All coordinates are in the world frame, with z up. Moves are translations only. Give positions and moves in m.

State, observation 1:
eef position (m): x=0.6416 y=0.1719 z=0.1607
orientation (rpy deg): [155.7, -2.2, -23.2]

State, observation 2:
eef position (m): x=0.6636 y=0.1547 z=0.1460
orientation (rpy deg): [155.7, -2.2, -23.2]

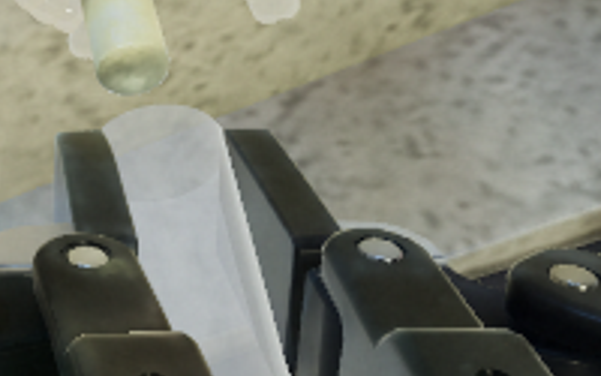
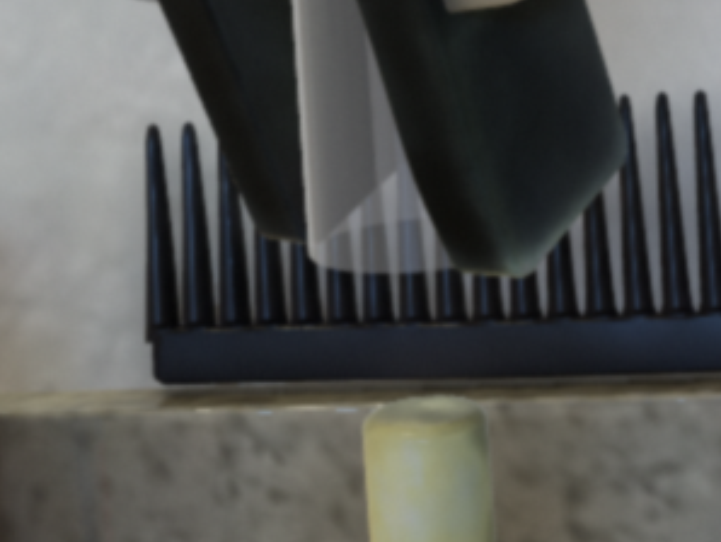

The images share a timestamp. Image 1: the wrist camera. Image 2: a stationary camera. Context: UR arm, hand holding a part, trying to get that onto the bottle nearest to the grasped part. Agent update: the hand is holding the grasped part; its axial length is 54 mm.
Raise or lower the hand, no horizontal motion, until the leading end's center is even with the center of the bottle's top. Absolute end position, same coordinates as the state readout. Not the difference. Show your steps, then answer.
Now at x=0.6636 y=0.1547 z=0.1460
Move by x=0.0000 y=0.0000 z=-0.0159
x: 0.6636 + 0.0000 = 0.6636
y: 0.1547 + 0.0000 = 0.1547
z: 0.1460 - 0.0159 = 0.1301
Answer: x=0.6636 y=0.1547 z=0.1301
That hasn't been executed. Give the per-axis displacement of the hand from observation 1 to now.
x=0.0220 y=-0.0172 z=-0.0147
